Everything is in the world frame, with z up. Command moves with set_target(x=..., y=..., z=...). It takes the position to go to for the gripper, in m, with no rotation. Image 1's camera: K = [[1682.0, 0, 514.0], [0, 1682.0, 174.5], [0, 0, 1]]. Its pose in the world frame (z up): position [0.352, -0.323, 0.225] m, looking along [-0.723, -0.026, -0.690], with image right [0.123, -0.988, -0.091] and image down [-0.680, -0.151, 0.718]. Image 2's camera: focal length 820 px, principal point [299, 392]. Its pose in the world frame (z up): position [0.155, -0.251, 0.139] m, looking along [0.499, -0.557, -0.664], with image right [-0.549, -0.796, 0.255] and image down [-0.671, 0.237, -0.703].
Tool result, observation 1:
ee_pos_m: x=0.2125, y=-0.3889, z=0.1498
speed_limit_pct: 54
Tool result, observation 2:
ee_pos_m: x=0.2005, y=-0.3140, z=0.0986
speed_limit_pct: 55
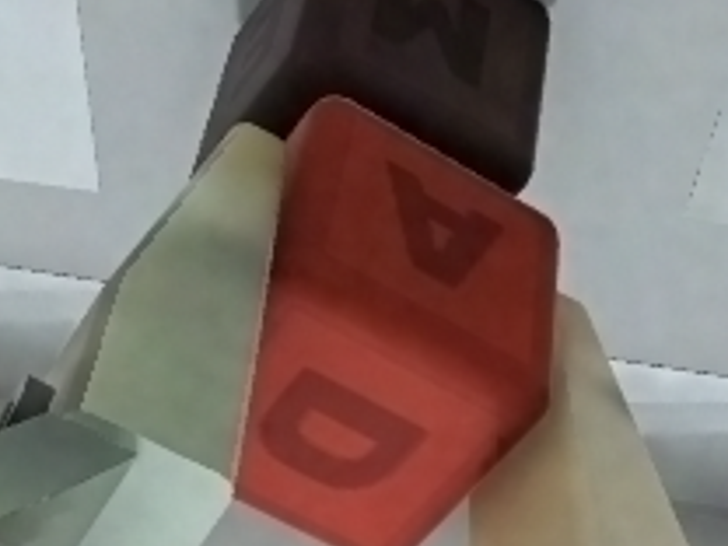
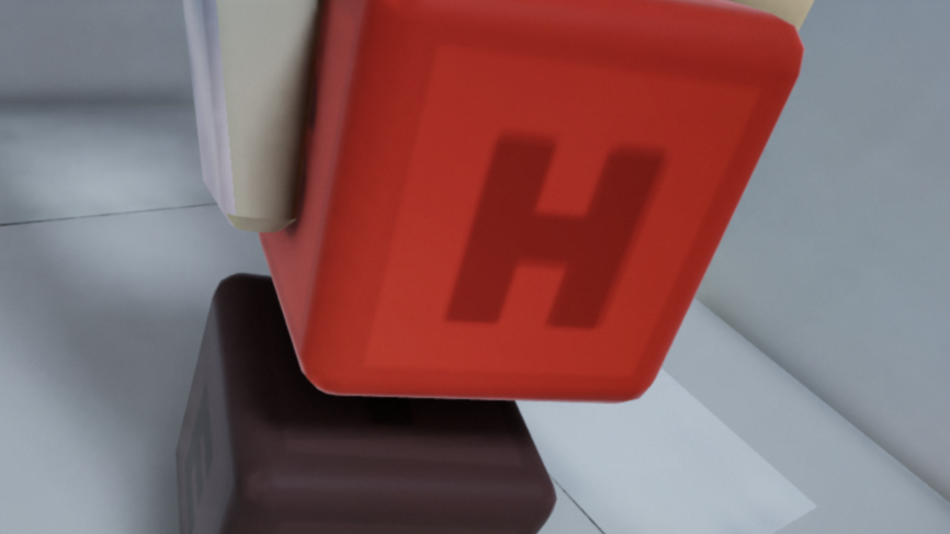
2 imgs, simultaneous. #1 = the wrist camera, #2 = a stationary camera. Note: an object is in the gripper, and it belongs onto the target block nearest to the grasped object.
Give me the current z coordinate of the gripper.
0.0986
